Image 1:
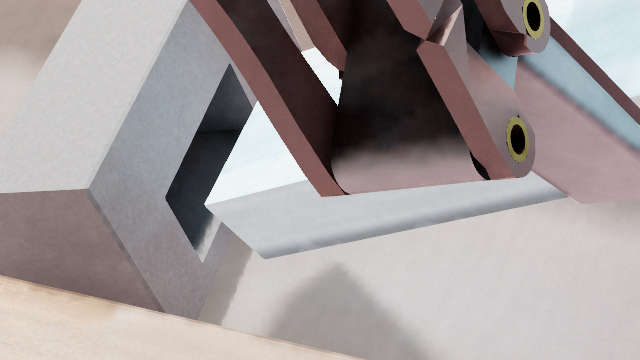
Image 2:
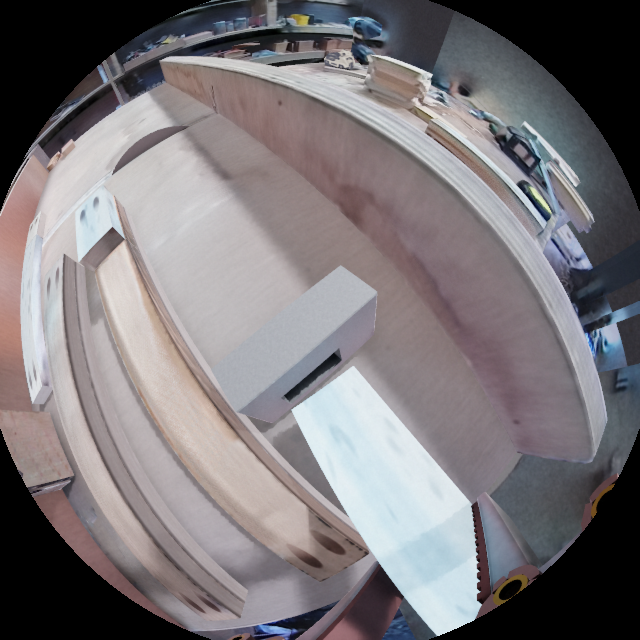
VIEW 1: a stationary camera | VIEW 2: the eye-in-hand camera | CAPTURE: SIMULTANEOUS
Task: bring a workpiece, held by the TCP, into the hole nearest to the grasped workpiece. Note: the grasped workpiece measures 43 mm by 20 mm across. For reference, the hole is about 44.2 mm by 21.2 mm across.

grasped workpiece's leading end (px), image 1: (271, 158)
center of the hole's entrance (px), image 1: (216, 160)
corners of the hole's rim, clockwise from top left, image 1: (229, 62), (262, 127), (202, 263), (164, 197)
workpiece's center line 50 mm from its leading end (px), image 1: (432, 113)
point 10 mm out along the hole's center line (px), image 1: (254, 158)
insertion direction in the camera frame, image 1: [-0.90, 0.05, 0.44]
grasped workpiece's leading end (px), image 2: (328, 395)
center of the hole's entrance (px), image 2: (313, 378)
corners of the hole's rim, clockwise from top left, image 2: (280, 398), (339, 347), (341, 360), (291, 404)
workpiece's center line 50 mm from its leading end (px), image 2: (376, 465)
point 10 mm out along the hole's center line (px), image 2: (324, 389)
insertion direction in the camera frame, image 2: [-0.64, -0.60, 0.47]
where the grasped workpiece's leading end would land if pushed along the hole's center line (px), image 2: (313, 378)
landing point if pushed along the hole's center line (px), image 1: (215, 161)
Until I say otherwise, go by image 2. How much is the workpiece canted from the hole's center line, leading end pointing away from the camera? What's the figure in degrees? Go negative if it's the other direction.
+20
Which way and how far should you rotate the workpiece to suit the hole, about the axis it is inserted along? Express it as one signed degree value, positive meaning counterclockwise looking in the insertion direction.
-4°
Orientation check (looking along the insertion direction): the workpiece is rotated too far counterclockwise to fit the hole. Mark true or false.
True
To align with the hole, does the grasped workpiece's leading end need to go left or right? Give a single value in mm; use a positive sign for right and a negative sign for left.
0
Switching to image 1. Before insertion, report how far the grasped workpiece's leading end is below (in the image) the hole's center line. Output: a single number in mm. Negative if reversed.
0
